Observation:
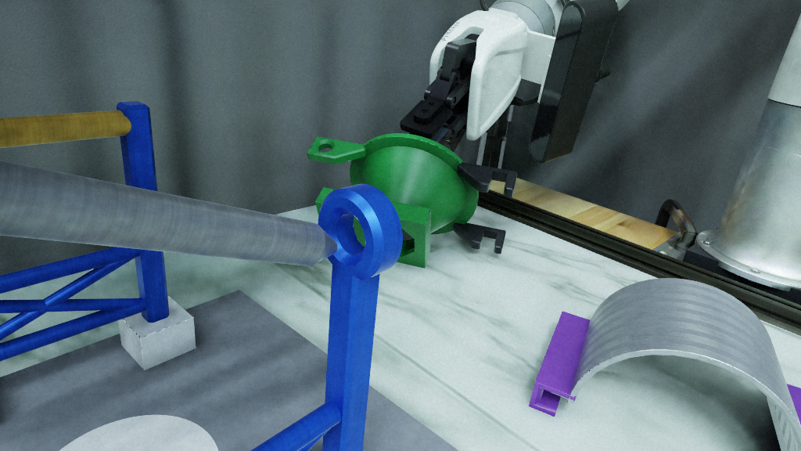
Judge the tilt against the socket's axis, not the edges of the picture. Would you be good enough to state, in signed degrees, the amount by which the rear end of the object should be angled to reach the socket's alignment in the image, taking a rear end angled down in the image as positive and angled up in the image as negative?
+19°
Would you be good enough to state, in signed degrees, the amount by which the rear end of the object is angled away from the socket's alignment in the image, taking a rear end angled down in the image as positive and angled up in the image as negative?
-19°
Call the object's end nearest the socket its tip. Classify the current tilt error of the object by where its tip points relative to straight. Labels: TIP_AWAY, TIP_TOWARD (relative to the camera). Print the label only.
TIP_AWAY
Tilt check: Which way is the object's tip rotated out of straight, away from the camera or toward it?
The tip is rotated 13° away from the camera.
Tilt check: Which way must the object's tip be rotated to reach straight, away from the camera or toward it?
The tip must be rotated 13° toward the camera.
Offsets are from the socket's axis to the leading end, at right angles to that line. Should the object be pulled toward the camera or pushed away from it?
pulled
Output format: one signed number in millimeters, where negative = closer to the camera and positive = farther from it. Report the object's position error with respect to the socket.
1.7
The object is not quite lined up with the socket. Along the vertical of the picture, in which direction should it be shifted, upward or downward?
Upward
